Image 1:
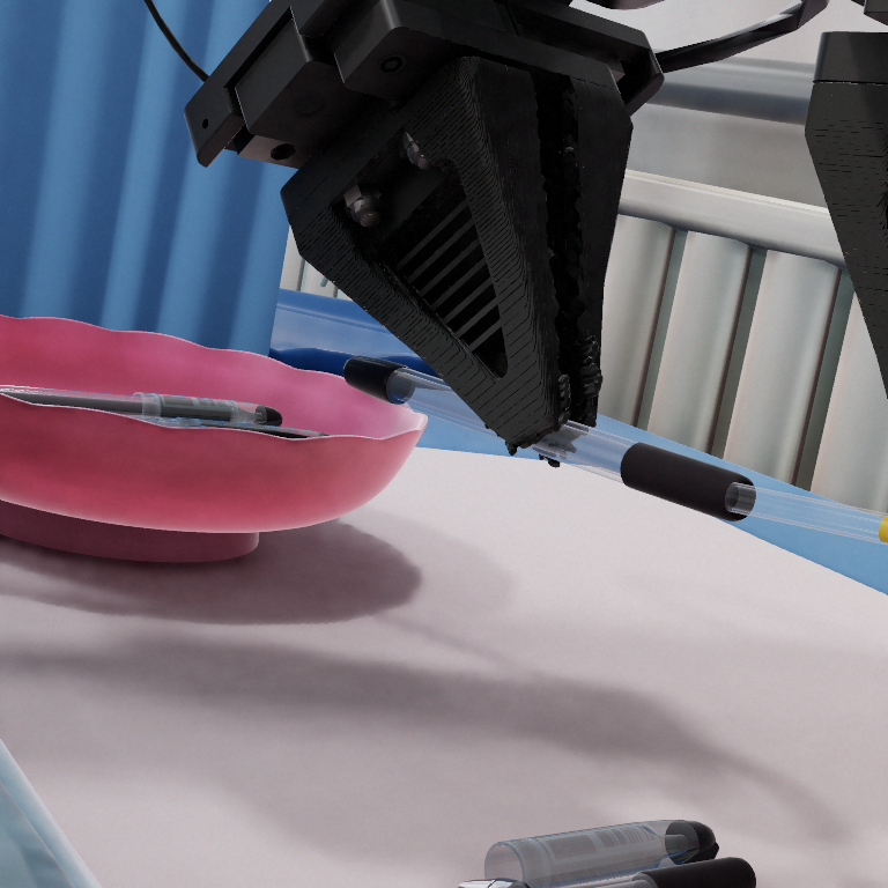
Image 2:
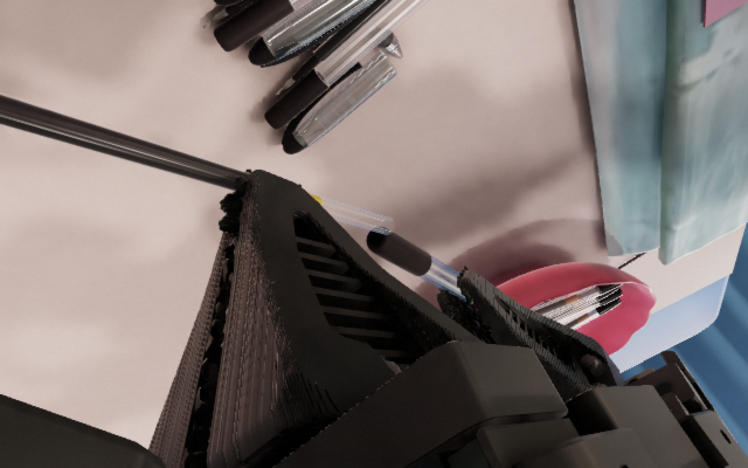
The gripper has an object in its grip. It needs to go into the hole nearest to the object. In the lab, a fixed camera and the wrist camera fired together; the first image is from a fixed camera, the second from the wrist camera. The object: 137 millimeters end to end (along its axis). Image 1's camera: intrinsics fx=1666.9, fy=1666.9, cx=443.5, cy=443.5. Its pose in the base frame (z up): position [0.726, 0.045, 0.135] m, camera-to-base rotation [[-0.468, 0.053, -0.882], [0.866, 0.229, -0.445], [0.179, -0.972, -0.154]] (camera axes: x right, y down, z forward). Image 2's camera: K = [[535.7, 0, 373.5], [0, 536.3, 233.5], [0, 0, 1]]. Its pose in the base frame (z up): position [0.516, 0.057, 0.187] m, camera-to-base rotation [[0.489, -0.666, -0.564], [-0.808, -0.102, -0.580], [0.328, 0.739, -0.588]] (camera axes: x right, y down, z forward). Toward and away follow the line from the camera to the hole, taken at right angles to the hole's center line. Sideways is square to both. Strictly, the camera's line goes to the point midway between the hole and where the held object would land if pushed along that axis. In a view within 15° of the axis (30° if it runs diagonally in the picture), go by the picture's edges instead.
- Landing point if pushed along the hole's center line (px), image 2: (392, 229)
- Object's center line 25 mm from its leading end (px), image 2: (331, 209)
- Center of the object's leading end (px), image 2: (388, 226)
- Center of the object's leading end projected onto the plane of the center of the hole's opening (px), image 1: (722, 492)

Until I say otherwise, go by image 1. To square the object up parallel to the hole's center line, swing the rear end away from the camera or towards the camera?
Towards

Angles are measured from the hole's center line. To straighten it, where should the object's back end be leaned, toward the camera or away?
It should be leaned toward the camera.
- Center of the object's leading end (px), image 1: (732, 496)
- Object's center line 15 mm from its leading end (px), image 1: (803, 511)

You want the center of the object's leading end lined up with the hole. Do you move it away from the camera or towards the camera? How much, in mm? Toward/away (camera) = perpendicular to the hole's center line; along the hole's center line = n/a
7 mm away

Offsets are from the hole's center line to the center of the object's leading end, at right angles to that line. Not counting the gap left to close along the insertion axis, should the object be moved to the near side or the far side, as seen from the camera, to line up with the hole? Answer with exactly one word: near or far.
far
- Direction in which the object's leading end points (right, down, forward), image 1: [-0.76, -0.16, 0.63]
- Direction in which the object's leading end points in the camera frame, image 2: [0.66, 0.18, 0.73]
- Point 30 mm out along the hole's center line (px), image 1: (870, 551)
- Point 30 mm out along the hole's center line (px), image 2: (313, 201)

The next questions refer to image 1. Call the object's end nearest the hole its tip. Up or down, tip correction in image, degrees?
Up 9°

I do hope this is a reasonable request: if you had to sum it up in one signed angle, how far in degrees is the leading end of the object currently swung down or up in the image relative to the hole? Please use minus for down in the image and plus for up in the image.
-9°
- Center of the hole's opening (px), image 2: (376, 238)
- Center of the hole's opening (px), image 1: (742, 500)

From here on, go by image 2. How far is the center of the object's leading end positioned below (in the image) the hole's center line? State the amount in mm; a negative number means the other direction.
-5

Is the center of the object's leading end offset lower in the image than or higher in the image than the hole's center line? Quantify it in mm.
5 mm higher
